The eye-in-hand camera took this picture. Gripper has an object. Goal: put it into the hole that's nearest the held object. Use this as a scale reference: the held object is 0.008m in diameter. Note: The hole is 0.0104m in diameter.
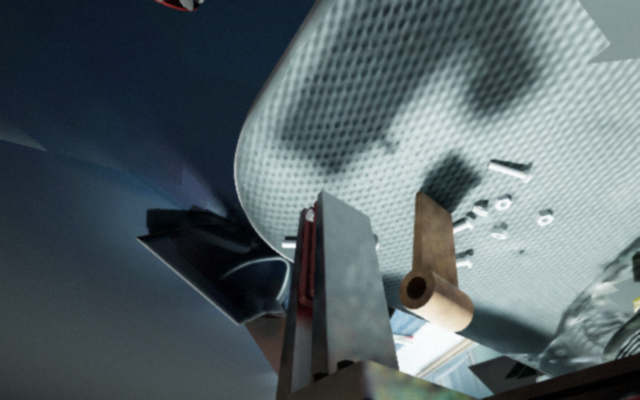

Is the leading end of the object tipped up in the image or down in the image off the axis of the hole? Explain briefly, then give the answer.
Leading end at (375, 244)
30 mm back along its center line: (319, 218)
If it were straight, that would be at (321, 210)
The difference has a component of 8.7 px down in the image
At about 2.58 px/mm, that's 8.7 / 2.58 = 3.4 mm
Its back end leans asin(3.4 / 30) = 7° that way, so its leading end points up in the image
=> Up

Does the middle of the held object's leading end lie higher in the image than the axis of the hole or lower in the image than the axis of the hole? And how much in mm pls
6.6 mm higher

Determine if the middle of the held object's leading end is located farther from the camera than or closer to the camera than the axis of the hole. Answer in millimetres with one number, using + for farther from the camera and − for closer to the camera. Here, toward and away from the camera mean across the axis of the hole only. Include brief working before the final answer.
Leading end at (375, 244), hole at (416, 287)
Gap along the axis ≈ 21.8 mm
Pushed straight in, it lands at (409, 266)
Its miss has a component of 16.8 px farther from the camera
Scale that way ≈ 1.67 px/mm
Offset = 16.8 / 1.67 = 10.1 mm
=> 10.1

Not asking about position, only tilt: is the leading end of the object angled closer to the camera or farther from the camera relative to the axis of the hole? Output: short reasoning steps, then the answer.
If it were straight, the object would be seen about 54° from end-on
It's seen about 51° from end-on
Its back end leans 54 - 51 = 3° closer to the camera, so its leading end points farther from the camera
=> Farther

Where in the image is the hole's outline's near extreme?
(424, 293)

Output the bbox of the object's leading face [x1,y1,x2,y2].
[369, 235, 382, 253]

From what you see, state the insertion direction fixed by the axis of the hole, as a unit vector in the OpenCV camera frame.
[0.77, 0.50, 0.39]

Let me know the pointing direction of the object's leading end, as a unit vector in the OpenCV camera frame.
[0.80, 0.39, 0.46]
